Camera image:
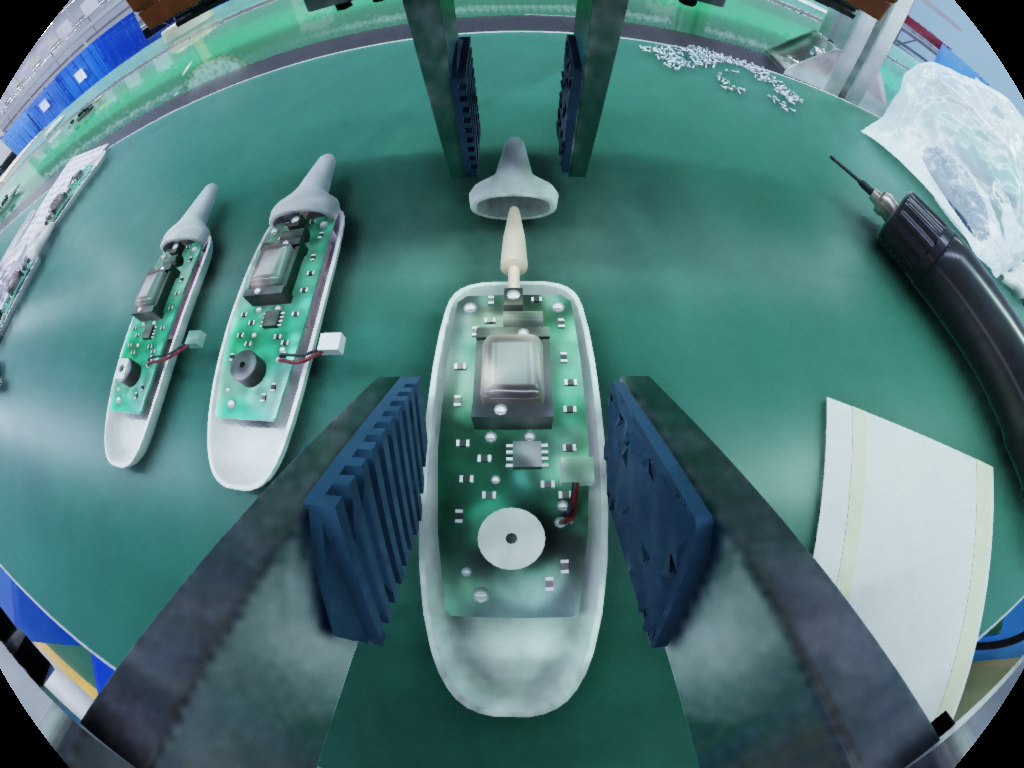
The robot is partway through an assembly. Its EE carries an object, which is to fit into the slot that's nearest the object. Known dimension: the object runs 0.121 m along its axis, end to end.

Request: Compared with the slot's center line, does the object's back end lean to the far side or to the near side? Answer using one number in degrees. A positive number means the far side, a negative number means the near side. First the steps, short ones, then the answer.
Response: If it were straight, the object would be seen about 45° from end-on
It's seen about 36° from end-on
Its back end leans 45 - 36 = 9° to the near side, so its leading end points to the far side
Final answer: -9
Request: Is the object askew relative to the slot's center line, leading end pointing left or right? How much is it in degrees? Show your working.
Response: Leading end at (514, 209)
50 mm back along its center line: (513, 353)
If it were straight, that would be at (511, 369)
The difference has a component of 1.5 px right
At about 4.57 px/mm, that's 1.5 / 4.57 = 0.3 mm
Its back end leans asin(0.3 / 50) = 0° that way
Final answer: 0°
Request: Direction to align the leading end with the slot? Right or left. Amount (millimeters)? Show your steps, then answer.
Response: Leading end at (514, 209), slot at (513, 207)
Gap along the axis ≈ 3.5 mm
Pushed straight in, it lands at (514, 201)
Its miss has a component of 0.9 px right
Scale that way ≈ 3.39 px/mm
Offset = 0.9 / 3.39 = 0.3 mm
Final answer: Left, 0.3 mm
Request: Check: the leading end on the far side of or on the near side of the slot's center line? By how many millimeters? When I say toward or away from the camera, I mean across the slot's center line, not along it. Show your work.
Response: Leading end at (514, 209), slot at (513, 207)
Gap along the axis ≈ 3.5 mm
Pushed straight in, it lands at (514, 201)
Its miss has a component of 5.4 px to the near side
Scale that way ≈ 2.35 px/mm
Offset = 5.4 / 2.35 = 2.3 mm
Final answer: Near side, 2.3 mm
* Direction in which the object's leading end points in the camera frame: [0.01, -0.88, 0.48]
